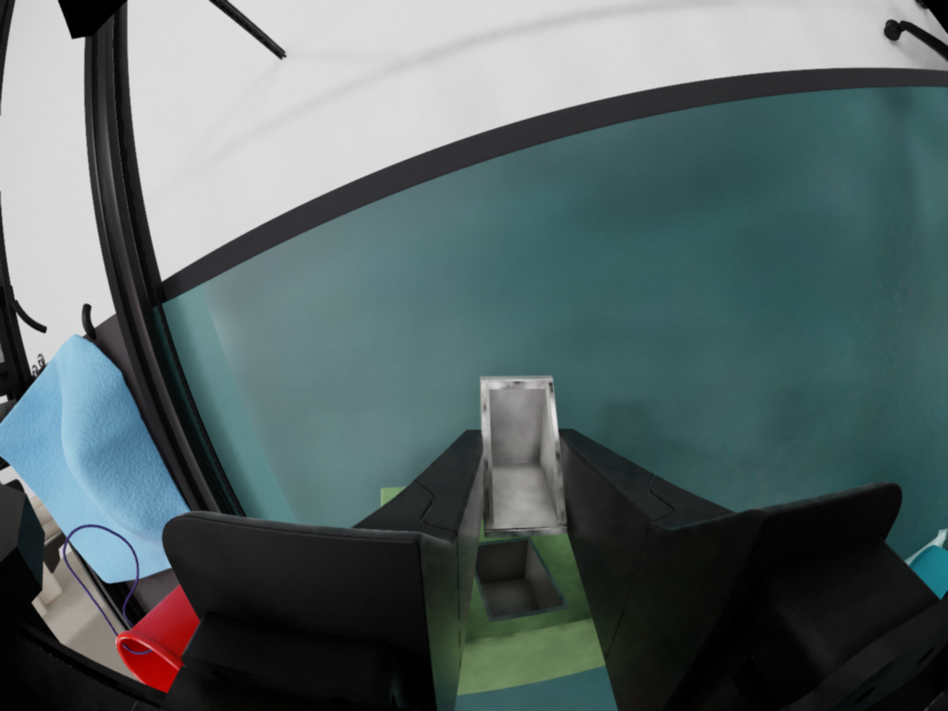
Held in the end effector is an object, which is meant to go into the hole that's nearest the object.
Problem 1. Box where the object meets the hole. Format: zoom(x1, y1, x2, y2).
zoom(320, 271, 760, 711)
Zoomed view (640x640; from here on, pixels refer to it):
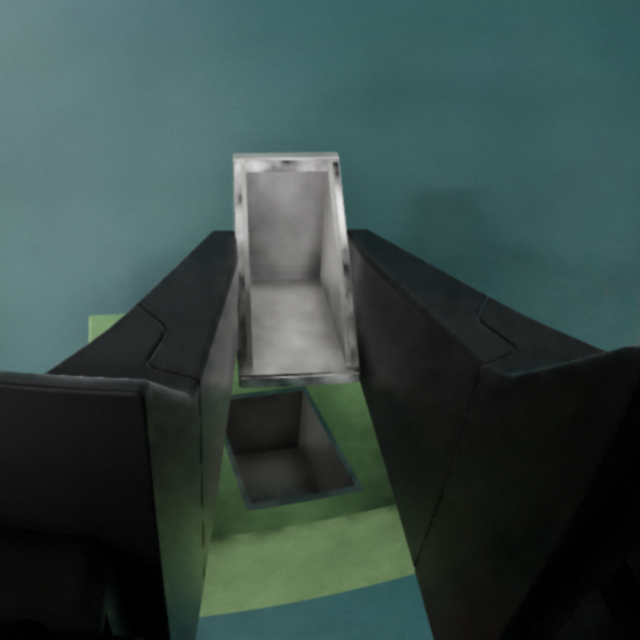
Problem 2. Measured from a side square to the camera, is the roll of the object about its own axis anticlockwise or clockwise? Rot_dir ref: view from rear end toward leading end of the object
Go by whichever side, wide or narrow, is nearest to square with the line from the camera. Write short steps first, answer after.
Across its leading end, its midline runs from (235, 332) to (341, 328)
Square to the camera, that would run from (235, 327) to (342, 332)
So it's rolled about 8° anticlockwise
So: Anticlockwise
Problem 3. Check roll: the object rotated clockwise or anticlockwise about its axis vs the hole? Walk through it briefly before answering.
Across its leading end, its midline runs from (235, 332) to (341, 328)
Matched to the hole, that would run from (236, 337) to (339, 323)
So it's rolled about 10° clockwise
So: Clockwise
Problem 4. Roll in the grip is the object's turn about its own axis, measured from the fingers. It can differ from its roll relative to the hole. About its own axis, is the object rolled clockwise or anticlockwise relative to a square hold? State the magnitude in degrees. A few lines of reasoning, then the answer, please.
Across its leading end, its midline runs from (235, 332) to (341, 328)
Square in the fingers, that would run from (235, 331) to (341, 328)
So it's rolled about 1° anticlockwise
So: Anticlockwise, 1°
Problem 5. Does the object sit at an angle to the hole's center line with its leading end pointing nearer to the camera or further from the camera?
Further
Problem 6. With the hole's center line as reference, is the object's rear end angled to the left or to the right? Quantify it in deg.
0°
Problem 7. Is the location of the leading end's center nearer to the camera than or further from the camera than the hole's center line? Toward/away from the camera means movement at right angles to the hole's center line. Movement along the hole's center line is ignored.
Nearer
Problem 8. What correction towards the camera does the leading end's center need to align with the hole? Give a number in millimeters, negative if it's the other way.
-2.2
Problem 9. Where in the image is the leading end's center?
(288, 330)
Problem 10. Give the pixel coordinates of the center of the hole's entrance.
(279, 441)
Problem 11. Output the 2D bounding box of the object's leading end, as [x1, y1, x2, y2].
[232, 282, 359, 390]
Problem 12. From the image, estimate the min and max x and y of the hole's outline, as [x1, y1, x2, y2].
[216, 390, 355, 503]
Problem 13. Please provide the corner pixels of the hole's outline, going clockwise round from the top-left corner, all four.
(216, 400), (302, 390), (355, 485), (250, 503)
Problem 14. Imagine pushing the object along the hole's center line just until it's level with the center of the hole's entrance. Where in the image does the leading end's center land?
(281, 448)
